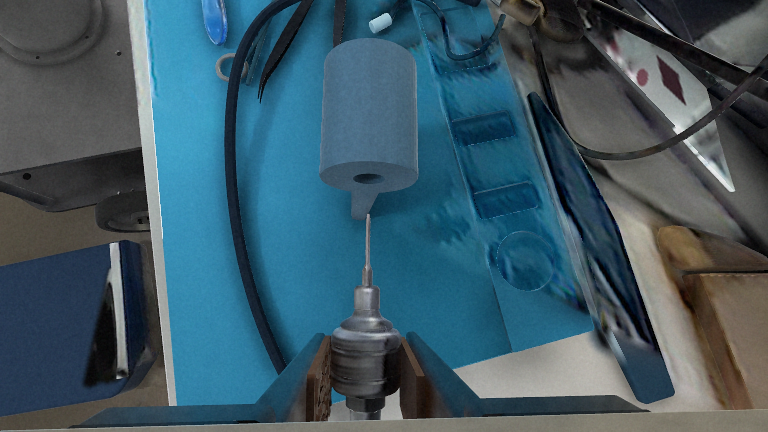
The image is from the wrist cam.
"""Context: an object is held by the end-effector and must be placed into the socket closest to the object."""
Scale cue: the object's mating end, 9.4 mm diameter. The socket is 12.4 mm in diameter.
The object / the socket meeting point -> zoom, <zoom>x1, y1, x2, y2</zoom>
<zoom>290, 160, 490, 360</zoom>
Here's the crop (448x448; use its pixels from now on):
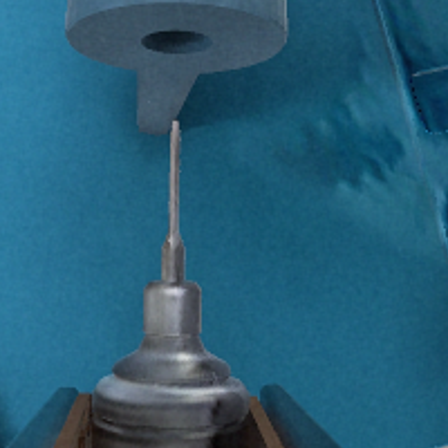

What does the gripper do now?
Tilt the object's rear end 8° to the near side, pivoting on its leading end. Move the object 0.003 m to the far side. Then push it straight in.
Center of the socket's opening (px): (176, 42)
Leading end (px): (175, 119)
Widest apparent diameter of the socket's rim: 72 px
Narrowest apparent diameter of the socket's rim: 23 px
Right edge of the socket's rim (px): (212, 43)
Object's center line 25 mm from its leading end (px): (172, 273)
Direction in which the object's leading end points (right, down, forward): [0.01, -1.00, 0.09]
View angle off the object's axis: 84°
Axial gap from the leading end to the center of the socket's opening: 0.014 m
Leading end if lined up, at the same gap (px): (175, 123)
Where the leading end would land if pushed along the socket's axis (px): (176, 36)
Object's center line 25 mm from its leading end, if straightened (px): (173, 273)
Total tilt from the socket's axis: 8°
